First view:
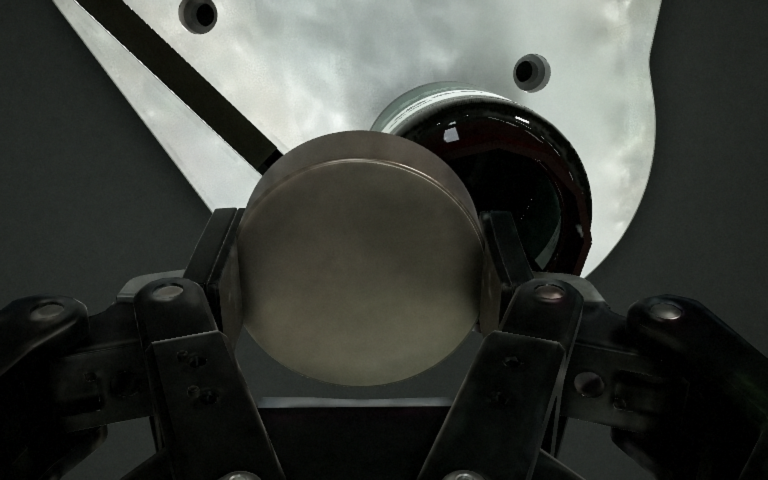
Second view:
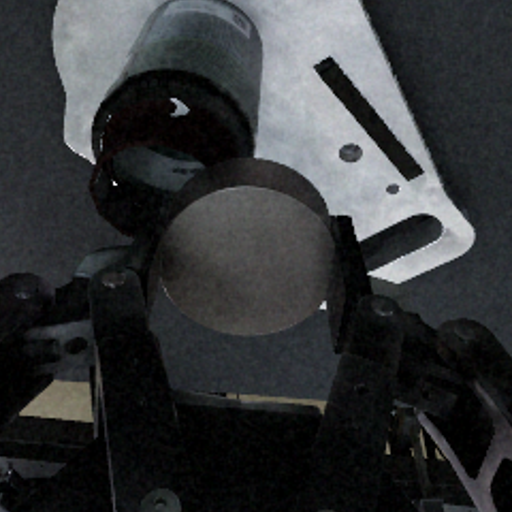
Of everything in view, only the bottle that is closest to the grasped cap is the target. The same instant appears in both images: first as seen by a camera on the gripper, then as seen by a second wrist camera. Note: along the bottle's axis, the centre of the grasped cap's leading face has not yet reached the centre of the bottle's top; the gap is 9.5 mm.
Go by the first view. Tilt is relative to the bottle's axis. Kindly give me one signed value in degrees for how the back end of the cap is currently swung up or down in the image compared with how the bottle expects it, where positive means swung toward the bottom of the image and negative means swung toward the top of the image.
+12°
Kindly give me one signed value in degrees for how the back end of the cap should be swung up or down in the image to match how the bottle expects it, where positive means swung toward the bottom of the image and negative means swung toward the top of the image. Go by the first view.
-12°
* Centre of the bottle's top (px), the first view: x=493, y=240
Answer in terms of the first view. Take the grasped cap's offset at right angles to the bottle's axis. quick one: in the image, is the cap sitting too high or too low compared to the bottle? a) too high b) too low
a
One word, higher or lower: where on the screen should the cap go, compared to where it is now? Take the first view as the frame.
lower
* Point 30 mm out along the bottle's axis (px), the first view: x=515, y=275
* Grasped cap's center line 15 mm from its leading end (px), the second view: x=248, y=259
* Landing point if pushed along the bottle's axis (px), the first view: x=360, y=233
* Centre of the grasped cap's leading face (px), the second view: x=248, y=231
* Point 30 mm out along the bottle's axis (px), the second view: x=138, y=265
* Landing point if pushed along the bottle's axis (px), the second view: x=250, y=211
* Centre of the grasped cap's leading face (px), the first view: x=361, y=243
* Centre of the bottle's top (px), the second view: x=158, y=196
